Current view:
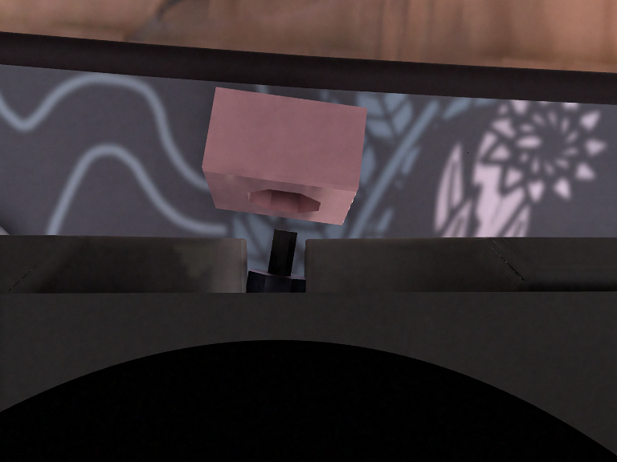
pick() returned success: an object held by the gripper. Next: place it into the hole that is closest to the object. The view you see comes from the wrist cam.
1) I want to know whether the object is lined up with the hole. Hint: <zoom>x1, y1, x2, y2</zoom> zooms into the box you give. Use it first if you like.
<zoom>210, 150, 360, 300</zoom>
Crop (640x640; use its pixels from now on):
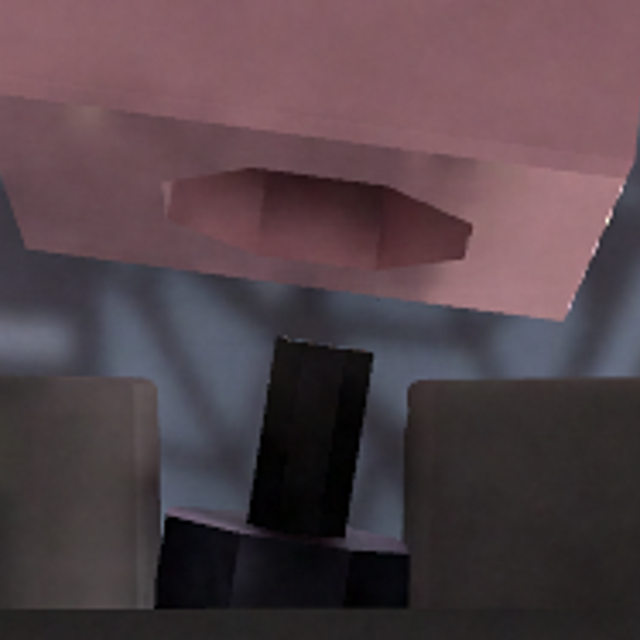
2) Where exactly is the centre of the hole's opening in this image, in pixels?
[317, 221]
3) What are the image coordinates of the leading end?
[324, 344]
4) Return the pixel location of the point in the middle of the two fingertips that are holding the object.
[282, 546]
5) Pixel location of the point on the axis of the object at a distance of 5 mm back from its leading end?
[303, 476]
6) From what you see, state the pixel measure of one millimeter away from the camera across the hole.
7.9
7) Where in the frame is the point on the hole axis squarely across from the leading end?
[305, 301]
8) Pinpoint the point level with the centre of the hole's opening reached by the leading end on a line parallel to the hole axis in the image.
[335, 269]
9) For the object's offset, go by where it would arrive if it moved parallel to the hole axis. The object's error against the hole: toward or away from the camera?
Away
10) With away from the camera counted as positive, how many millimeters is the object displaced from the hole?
5.9 mm
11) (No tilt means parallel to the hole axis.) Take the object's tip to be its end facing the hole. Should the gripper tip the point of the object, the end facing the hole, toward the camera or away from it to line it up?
Away from it
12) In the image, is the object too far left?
No
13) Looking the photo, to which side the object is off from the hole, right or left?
Right
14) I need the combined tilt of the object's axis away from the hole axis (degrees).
14°
